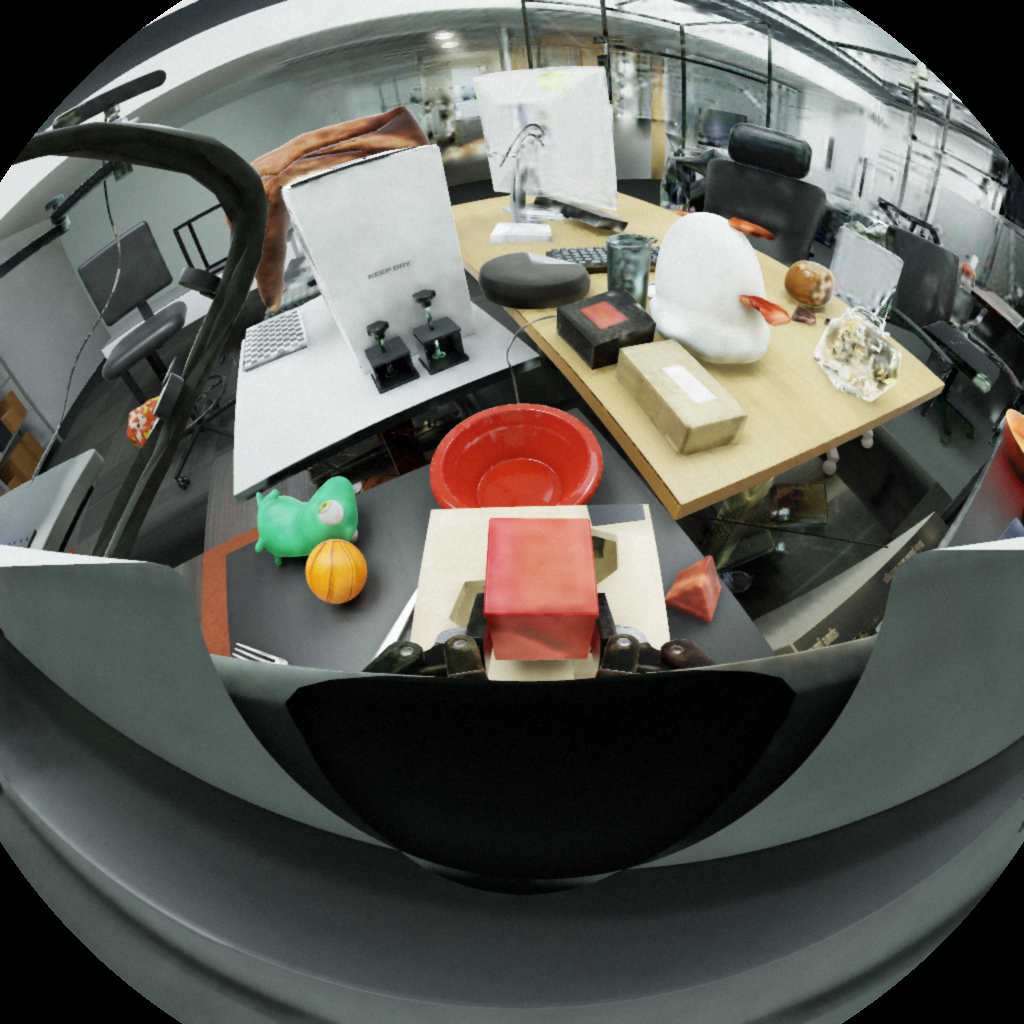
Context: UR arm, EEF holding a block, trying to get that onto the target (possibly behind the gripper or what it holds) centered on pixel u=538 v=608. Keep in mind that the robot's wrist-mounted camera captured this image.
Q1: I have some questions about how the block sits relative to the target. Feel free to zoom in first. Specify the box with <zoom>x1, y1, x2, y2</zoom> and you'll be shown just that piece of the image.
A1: <zoom>260, 480, 720, 940</zoom>
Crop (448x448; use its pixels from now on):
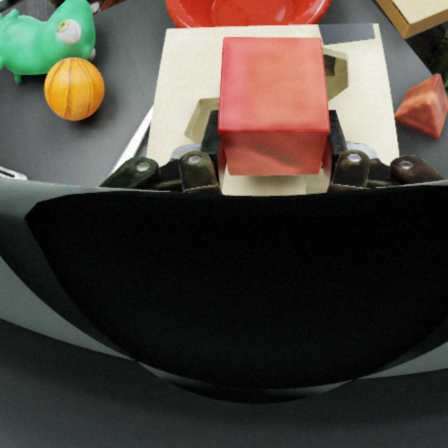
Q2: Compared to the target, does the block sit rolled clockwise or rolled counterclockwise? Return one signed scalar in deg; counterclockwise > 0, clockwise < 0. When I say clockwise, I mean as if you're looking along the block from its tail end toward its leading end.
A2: 1
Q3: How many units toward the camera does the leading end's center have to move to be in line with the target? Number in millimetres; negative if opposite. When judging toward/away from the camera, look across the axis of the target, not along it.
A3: -11.2
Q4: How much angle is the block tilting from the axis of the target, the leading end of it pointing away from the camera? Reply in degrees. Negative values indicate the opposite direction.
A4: -1
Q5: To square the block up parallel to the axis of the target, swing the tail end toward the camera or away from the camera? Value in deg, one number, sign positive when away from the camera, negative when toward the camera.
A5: -1
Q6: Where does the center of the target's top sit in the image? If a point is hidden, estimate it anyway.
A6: [271, 124]
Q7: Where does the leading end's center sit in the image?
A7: [273, 133]
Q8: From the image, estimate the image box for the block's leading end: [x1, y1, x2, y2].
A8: [228, 91, 319, 176]
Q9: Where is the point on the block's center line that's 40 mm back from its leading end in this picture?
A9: [270, 96]
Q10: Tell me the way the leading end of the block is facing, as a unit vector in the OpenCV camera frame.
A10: [0.09, 0.61, 0.79]
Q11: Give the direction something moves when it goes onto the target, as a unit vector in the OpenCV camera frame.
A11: [0.10, 0.59, 0.80]
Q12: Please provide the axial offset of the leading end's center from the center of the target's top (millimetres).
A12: 14.6 mm
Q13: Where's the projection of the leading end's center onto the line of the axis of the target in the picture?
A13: [270, 114]
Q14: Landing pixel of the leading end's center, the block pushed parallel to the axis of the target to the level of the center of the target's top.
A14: [274, 143]
